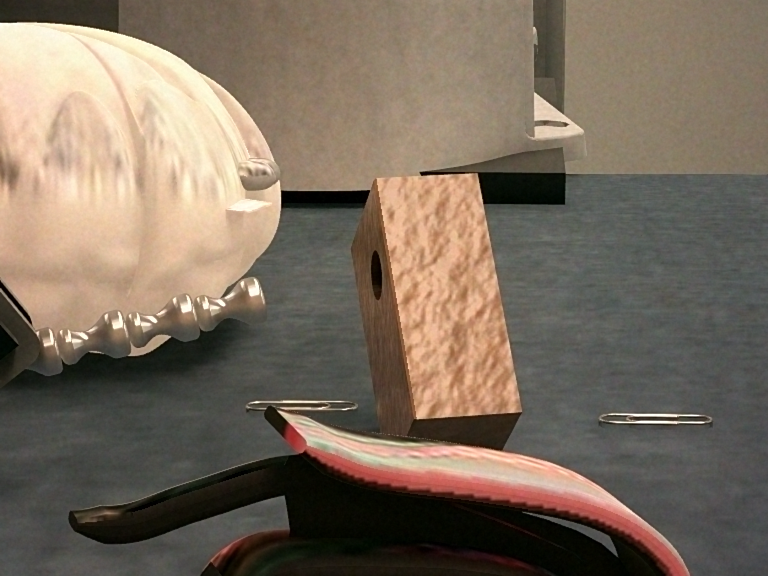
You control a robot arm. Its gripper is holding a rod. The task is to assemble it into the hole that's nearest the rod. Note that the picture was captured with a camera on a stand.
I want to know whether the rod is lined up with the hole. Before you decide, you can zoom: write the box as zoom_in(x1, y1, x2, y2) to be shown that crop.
zoom_in(140, 150, 470, 480)
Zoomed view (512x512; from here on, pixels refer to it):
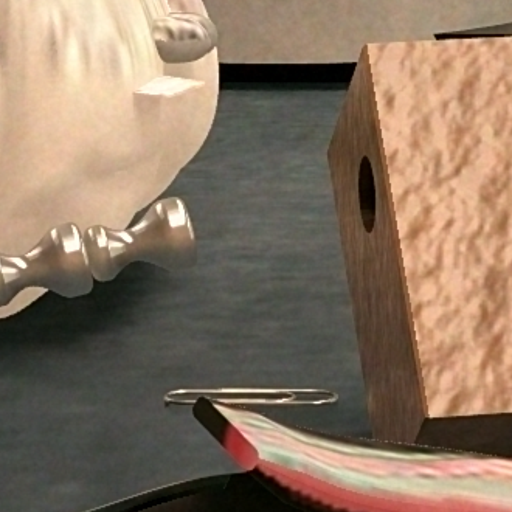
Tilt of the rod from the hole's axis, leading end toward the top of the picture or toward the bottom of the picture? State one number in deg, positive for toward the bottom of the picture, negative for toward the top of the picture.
-11
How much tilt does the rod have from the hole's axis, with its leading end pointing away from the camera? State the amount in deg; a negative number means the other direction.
-2
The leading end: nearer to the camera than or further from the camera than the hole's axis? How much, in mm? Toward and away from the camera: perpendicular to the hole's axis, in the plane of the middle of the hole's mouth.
further, 3 mm
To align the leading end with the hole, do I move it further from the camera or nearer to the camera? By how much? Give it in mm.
nearer, 3 mm
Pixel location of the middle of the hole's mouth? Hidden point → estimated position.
(367, 194)
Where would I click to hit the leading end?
(189, 230)
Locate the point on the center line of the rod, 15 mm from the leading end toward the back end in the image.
(91, 255)
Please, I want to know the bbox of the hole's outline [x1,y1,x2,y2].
[358, 155, 375, 233]
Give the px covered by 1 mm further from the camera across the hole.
1.4
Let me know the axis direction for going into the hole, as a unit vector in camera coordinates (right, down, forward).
[0.97, -0.06, 0.22]
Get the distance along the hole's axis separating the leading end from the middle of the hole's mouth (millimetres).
27 mm
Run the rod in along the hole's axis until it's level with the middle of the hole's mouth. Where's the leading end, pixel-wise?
(363, 220)
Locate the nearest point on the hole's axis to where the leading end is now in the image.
(191, 204)
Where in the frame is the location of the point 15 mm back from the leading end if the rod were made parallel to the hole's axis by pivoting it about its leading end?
(89, 236)
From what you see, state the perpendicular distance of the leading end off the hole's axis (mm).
5 mm
